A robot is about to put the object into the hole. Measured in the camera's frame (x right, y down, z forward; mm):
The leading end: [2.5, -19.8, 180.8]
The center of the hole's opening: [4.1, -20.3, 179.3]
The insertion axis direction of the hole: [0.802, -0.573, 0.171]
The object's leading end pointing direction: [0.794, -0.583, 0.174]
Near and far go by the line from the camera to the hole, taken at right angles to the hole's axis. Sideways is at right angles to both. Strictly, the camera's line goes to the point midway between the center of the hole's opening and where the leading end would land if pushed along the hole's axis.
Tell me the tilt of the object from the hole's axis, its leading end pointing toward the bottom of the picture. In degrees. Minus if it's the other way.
-1
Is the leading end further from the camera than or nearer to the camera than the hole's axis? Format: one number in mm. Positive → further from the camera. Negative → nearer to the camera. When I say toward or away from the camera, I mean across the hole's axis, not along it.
1.7
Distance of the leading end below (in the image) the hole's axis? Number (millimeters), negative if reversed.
-0.4
